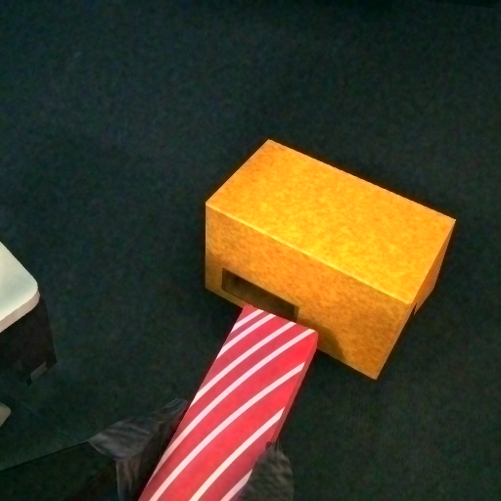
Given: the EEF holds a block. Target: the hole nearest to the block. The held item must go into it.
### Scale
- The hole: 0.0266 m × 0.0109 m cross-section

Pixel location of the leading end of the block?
[281, 324]

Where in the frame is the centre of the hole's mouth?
[258, 297]

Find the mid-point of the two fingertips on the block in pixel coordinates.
[229, 428]

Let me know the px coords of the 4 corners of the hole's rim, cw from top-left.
[226, 270], [295, 306], [291, 325], [225, 289]

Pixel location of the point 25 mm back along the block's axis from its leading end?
[249, 390]

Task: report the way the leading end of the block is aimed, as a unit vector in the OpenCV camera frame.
[0.41, -0.70, 0.58]

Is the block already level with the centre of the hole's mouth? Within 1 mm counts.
No

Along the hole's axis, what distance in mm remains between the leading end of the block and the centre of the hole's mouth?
7 mm

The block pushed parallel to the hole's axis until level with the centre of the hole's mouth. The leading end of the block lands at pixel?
[292, 310]

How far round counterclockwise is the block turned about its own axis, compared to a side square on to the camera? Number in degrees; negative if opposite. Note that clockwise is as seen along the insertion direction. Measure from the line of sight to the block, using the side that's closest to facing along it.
+13

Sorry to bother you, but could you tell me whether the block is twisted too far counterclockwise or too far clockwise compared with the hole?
Counterclockwise

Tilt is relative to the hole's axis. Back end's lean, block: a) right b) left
a

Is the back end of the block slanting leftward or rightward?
It slants rightward.

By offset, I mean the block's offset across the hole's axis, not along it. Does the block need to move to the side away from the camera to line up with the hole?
Yes

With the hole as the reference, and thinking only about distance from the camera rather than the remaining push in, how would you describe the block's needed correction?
Further from the camera

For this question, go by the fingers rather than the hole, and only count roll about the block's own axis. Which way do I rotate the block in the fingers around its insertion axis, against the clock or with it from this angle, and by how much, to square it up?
Against the clock, 3°
